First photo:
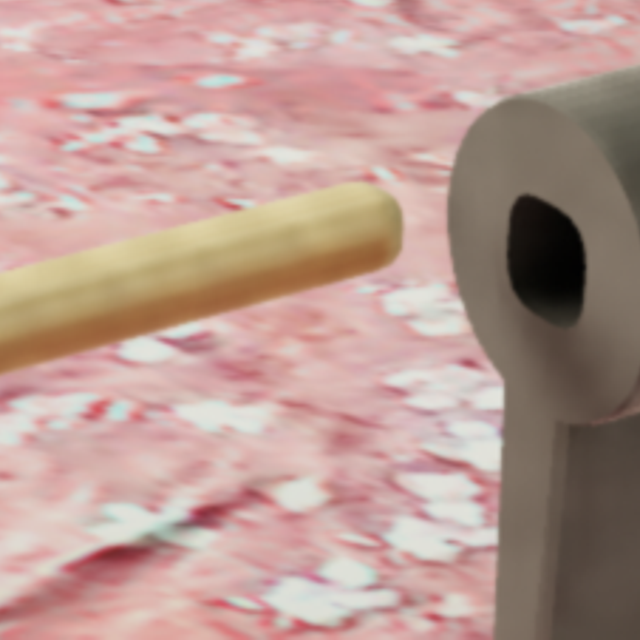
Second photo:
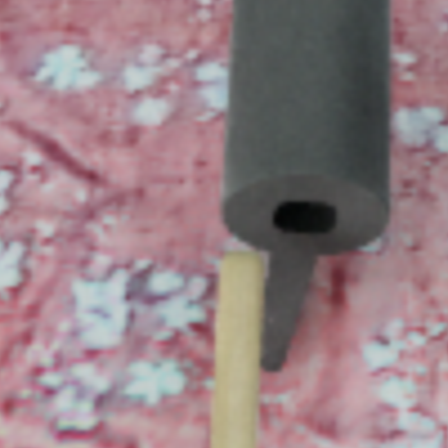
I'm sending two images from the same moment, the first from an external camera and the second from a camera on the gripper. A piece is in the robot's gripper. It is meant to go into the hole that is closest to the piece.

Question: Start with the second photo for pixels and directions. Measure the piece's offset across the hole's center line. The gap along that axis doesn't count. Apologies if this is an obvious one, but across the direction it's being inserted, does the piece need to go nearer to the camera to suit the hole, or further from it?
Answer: further
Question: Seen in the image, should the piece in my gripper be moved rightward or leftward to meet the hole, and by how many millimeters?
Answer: Rightward, 10 mm
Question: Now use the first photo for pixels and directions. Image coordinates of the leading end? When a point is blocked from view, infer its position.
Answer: (391, 219)
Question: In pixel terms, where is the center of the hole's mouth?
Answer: (546, 261)
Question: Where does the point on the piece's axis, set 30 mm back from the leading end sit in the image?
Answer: (78, 302)
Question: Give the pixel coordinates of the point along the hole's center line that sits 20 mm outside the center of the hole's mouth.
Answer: (344, 316)
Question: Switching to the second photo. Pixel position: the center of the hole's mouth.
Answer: (305, 217)
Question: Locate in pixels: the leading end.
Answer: (242, 254)
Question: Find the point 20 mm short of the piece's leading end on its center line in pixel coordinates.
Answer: (236, 370)
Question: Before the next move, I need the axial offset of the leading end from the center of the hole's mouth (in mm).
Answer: 8 mm
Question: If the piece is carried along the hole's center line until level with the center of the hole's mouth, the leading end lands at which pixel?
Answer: (244, 208)
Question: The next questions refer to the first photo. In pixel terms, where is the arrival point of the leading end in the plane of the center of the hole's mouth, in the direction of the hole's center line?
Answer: (474, 197)
